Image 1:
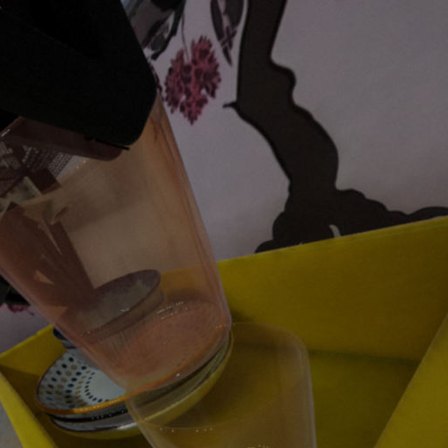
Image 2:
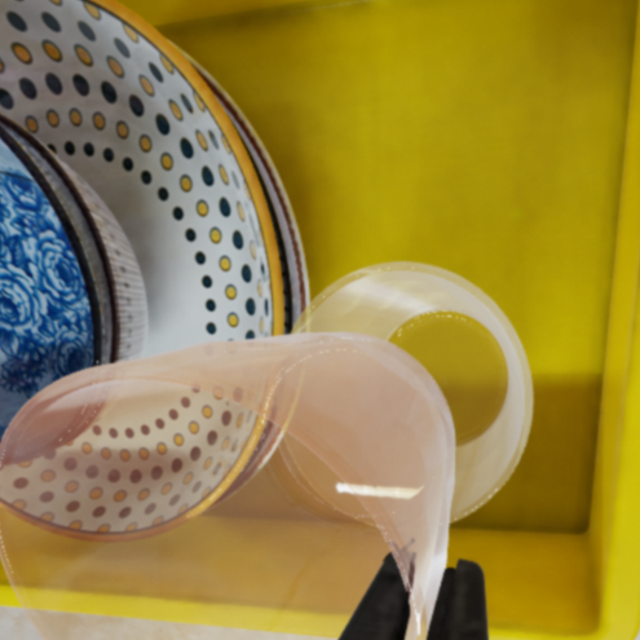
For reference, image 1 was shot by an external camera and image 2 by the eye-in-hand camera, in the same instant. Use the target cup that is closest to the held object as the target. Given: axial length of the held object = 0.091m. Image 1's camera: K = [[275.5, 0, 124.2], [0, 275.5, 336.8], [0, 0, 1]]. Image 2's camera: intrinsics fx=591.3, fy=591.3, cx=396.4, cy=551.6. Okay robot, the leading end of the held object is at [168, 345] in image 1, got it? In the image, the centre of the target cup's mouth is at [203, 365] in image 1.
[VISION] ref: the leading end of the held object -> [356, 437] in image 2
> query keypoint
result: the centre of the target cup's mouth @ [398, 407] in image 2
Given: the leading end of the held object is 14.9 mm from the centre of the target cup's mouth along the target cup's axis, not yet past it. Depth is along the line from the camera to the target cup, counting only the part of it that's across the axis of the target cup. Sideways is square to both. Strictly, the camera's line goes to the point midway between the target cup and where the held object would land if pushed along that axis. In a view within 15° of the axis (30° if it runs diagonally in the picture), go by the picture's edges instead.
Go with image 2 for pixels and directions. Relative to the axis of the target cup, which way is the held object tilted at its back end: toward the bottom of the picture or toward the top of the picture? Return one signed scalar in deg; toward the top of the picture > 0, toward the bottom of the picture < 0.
-7

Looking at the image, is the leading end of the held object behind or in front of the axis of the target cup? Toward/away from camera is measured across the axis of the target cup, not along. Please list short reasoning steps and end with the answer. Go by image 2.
Image 2: leading end at [356, 437], target cup at [398, 407]
Image 1: leading end at [168, 345], target cup at [203, 365]
Let g be the gap along the axis, d the offset away from image 2's camera, and s the offset downward in image 2
s ≈ 1.3 mm
In image 2 it looks 15.7 mm out along the axis: 0.27 g + 0.96 d - 0.01 s = 15.7
In image 1 it looks 14.4 mm out along the axis: 0.86 g + 0.18 d - 0.48 s = 14.4
Solving: g = 14.9 mm, d = 12.2 mm
Final answer: Behind

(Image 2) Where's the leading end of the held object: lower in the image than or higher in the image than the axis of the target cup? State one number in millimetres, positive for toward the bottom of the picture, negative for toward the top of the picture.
1.3

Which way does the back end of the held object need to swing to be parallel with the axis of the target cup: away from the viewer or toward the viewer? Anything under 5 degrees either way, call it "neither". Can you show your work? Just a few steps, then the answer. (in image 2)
If it were straight, the held object would be seen about 20° from end-on
It's seen about 27° from end-on
Its back end leans 27 - 20 = 7° away from the viewer, so its leading end points toward the viewer
Final answer: Toward
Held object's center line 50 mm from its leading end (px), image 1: [111, 255]
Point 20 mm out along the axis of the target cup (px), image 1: [189, 329]
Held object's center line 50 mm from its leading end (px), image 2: [288, 508]
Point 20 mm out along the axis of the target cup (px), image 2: [382, 416]
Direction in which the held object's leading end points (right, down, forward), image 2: [0.26, -0.49, 0.83]
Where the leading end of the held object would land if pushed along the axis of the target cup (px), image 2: [369, 429]
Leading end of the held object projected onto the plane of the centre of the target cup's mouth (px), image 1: [179, 370]
